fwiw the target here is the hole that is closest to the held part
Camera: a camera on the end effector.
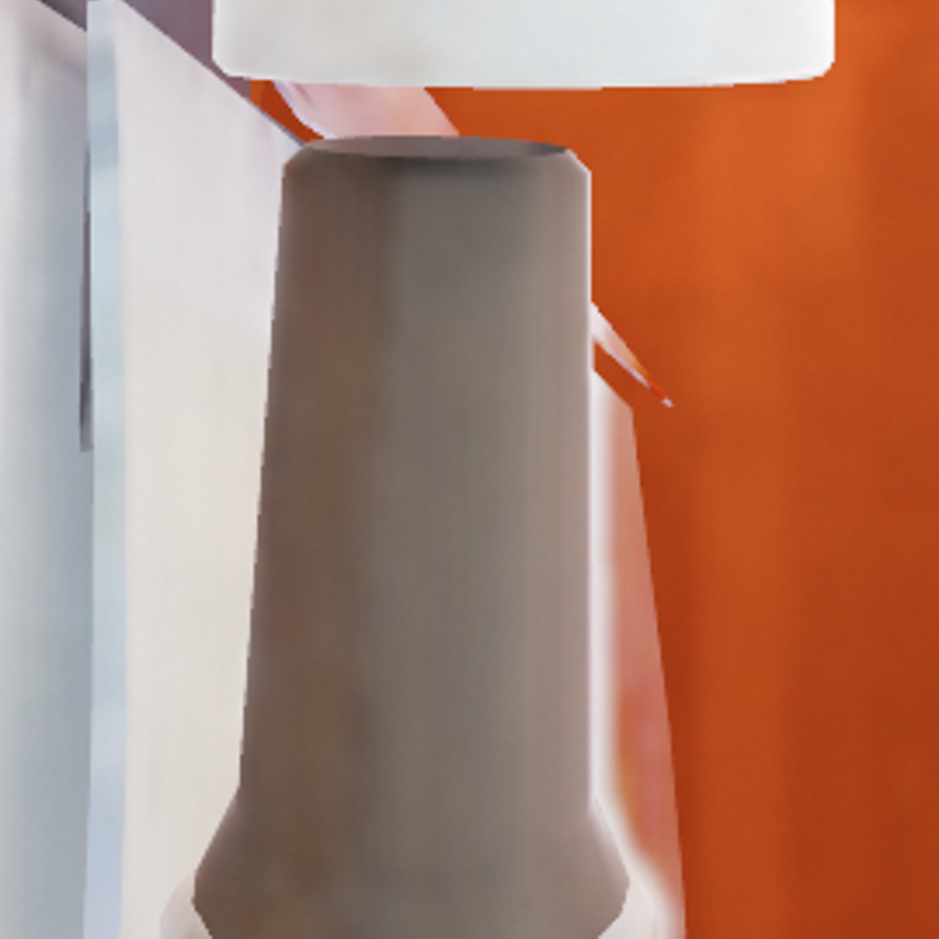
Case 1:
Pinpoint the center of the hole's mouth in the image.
(525, 67)
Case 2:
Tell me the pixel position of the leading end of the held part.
(437, 146)
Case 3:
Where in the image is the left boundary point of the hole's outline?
(256, 69)
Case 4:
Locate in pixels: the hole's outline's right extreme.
(789, 65)
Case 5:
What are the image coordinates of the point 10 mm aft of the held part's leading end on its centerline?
(424, 530)
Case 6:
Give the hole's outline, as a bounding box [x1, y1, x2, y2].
[256, 56, 790, 80]
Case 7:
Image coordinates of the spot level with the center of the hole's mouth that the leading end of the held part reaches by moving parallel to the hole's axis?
(437, 60)
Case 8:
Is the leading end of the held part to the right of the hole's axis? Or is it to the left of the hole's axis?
Left
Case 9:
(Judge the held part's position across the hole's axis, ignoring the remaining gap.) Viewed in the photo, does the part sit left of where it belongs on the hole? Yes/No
Yes
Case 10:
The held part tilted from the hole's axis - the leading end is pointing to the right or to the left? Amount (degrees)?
2° right
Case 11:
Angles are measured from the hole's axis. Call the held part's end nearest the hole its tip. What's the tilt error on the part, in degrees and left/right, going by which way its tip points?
2° right
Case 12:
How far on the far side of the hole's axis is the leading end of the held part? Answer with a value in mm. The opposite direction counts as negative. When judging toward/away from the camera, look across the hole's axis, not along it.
+4.5
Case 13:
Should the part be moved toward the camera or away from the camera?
toward the camera
